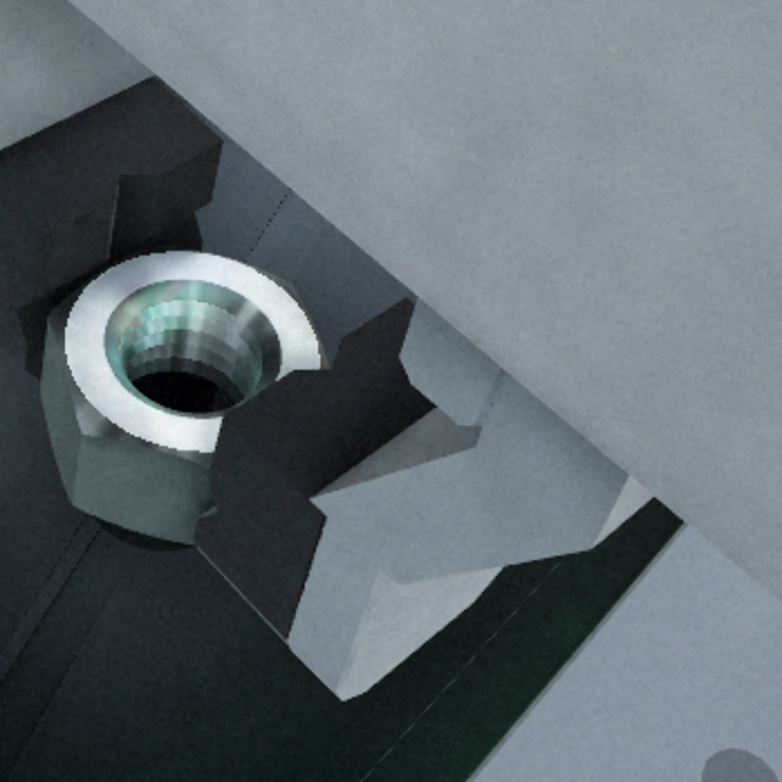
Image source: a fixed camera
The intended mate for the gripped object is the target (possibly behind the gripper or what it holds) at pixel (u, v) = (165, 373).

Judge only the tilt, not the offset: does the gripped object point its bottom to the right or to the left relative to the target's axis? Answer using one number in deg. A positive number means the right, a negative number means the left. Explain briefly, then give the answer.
Bottom at [175, 433]
10 mm back along its center line: [192, 348]
If it were straight, that would be at [176, 357]
The difference has a component of 15.9 px to the right
At about 14.1 px/mm, that's 15.9 / 14.1 = 1.1 mm
Its rear end leans asin(1.1 / 10) = 6° that way, so its bottom points to the left
So: -6

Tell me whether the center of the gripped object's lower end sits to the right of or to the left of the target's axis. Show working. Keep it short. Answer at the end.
Bottom at [175, 433], target at [165, 373]
Gap along the axis ≈ 2.7 mm
Pushed straight on, it lands at [175, 452]
Its miss has a component of 10.6 px to the right
Scale that way ≈ 12.92 px/mm
Offset = 10.6 / 12.92 = 0.8 mm
So: right

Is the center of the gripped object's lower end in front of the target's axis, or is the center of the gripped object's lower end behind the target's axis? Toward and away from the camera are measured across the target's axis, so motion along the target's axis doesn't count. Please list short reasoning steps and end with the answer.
Bottom at [175, 433], target at [165, 373]
Gap along the axis ≈ 2.7 mm
Pushed straight on, it lands at [175, 452]
Its miss has a component of 78.9 px toward the viewer
Scale that way ≈ 10.99 px/mm
Offset = 78.9 / 10.99 = 7.2 mm
So: in front

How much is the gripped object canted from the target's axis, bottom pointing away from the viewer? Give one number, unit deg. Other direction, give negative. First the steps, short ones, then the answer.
Bottom at [175, 433]
10 mm back along its center line: [192, 348]
If it were straight, that would be at [176, 357]
The difference has a component of 9.8 px away from the viewer
At about 11.67 px/mm, that's 9.8 / 11.67 = 0.8 mm
Its rear end leans asin(0.8 / 10) = 5° that way, so its bottom points toward the viewer
So: -5
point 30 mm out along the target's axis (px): [167, 116]
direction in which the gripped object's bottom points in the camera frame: [-0.12, 0.73, 0.67]
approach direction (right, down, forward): [-0.01, 0.68, 0.74]
